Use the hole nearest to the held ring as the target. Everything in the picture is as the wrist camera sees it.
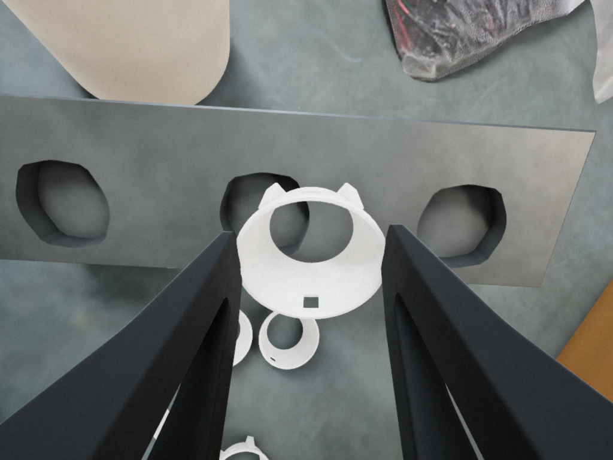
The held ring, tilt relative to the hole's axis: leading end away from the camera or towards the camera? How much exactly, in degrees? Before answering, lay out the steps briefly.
Leading end at (311, 229)
10 mm back along its center line: (311, 248)
If it were straight, that would be at (311, 242)
The difference has a component of 6.7 px away from the camera
At about 3.44 px/mm, that's 6.7 / 3.44 = 1.9 mm
Its tail end leans asin(1.9 / 10) = 11° that way, so its leading end points towards the camera
Final answer: 11° towards
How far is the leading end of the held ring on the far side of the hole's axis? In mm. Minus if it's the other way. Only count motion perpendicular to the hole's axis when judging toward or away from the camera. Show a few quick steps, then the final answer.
Leading end at (311, 229), hole at (264, 217)
Gap along the axis ≈ 29.6 mm
Pushed straight in, it lands at (310, 203)
Its miss has a component of 23.2 px towards the camera
Scale that way ≈ 2.46 px/mm
Offset = 23.2 / 2.46 = 9.4 mm
Final answer: -9.4
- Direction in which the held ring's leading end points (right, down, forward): [0.02, -0.52, 0.85]
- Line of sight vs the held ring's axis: 31°
